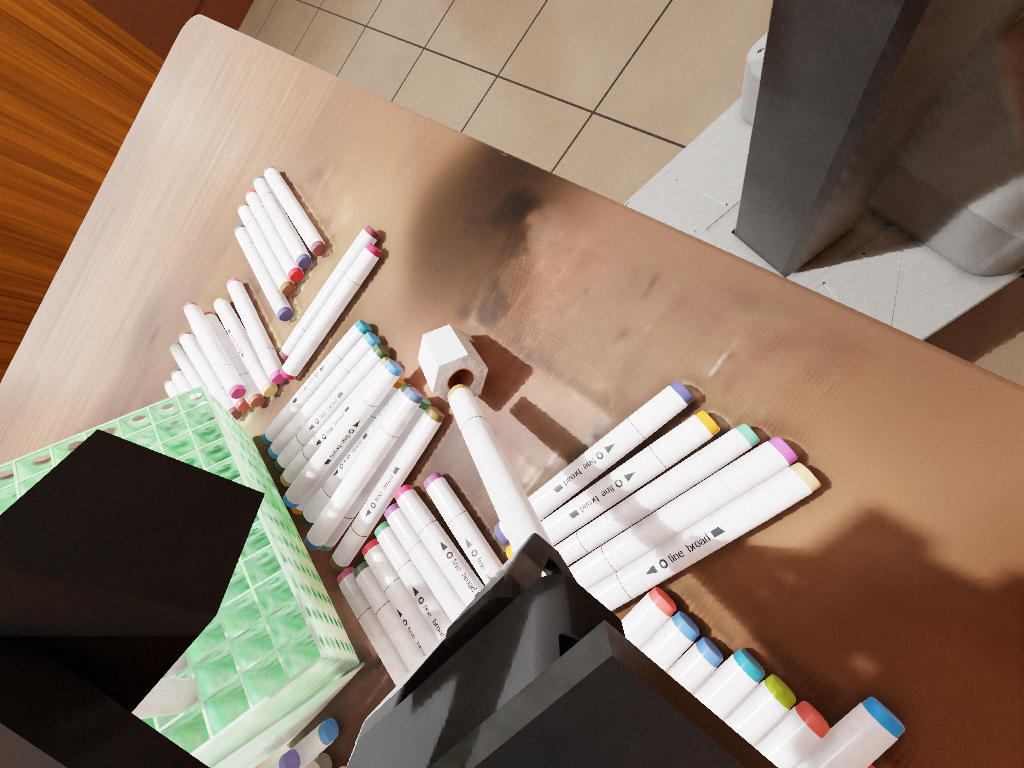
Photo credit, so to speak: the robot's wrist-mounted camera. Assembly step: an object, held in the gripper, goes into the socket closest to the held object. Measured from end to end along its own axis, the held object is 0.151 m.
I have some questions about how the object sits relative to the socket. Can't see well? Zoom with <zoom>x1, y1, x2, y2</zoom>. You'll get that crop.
<zoom>410, 340, 520, 450</zoom>
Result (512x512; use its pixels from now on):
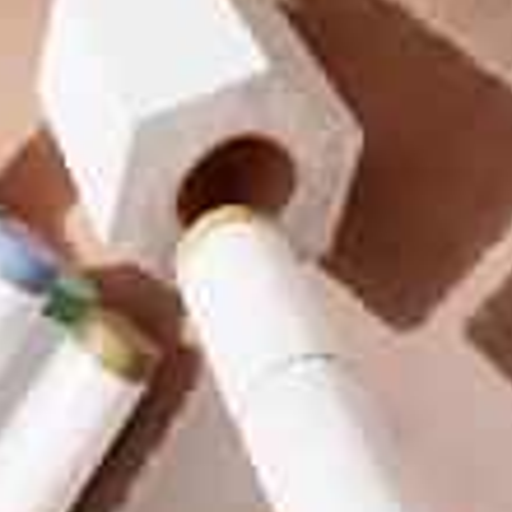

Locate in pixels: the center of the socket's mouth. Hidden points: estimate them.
[236, 190]

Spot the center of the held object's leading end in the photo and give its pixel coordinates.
[221, 245]

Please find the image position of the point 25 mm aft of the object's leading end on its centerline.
[273, 352]

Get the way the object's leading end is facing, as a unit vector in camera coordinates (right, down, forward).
[-0.37, -0.54, 0.75]

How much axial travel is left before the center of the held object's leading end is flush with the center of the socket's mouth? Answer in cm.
0.50 cm

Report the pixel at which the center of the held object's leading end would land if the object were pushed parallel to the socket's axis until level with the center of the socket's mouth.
[211, 226]

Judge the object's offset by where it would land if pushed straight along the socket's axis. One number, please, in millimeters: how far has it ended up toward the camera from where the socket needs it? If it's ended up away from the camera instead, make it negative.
-3.6 mm

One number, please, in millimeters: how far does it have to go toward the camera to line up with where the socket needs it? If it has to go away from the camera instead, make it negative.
+3.6 mm
